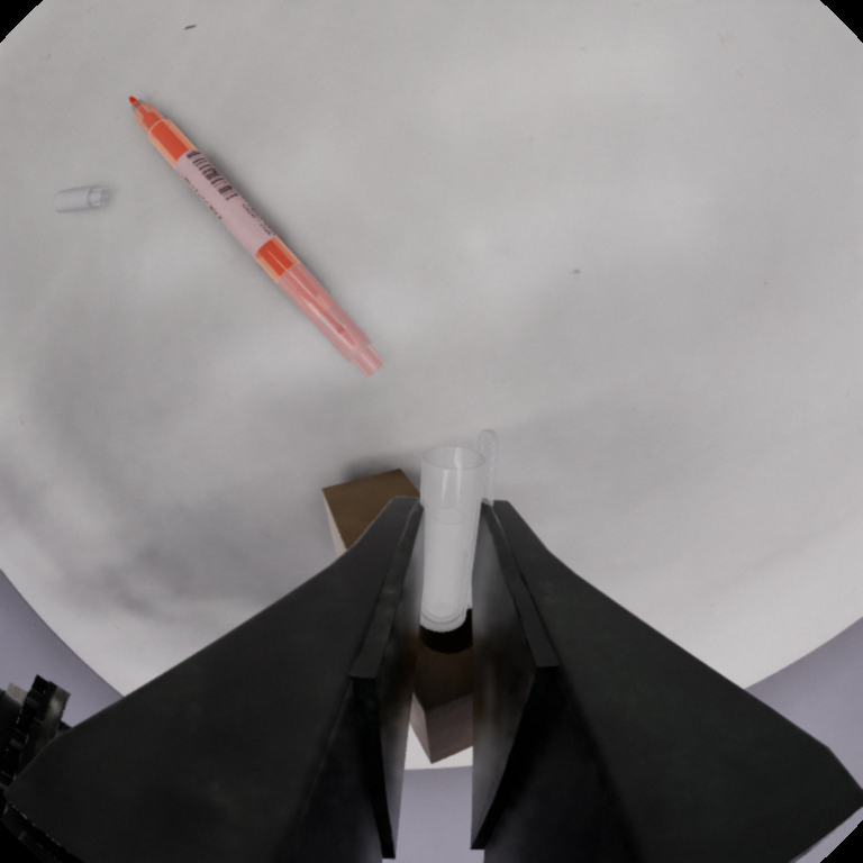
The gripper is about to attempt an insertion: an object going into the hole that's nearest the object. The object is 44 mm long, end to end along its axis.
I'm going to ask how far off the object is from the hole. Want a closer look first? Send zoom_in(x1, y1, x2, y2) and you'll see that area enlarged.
zoom_in(250, 380, 590, 720)
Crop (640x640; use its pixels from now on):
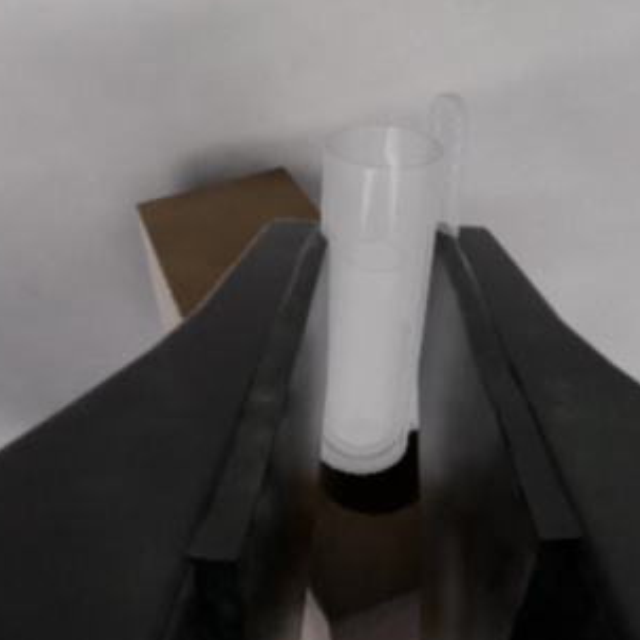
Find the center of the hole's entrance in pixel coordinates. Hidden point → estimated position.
(389, 459)
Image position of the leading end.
(371, 437)
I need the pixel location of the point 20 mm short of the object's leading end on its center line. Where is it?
(384, 307)
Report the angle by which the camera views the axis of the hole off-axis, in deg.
36
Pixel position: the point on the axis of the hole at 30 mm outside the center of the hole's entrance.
(390, 278)
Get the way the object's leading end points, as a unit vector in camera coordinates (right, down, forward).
[-0.05, 0.95, 0.31]
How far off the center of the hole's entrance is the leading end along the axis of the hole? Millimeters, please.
1.6 mm
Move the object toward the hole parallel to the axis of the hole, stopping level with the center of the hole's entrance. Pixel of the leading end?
(371, 445)
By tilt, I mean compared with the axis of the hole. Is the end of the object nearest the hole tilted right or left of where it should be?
left
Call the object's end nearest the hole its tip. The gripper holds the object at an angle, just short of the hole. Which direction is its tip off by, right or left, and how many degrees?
Left, 5 degrees
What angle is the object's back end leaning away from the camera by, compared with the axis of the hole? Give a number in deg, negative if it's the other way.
+8
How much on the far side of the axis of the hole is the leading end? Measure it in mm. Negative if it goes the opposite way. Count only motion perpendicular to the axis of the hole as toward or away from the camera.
+2.3
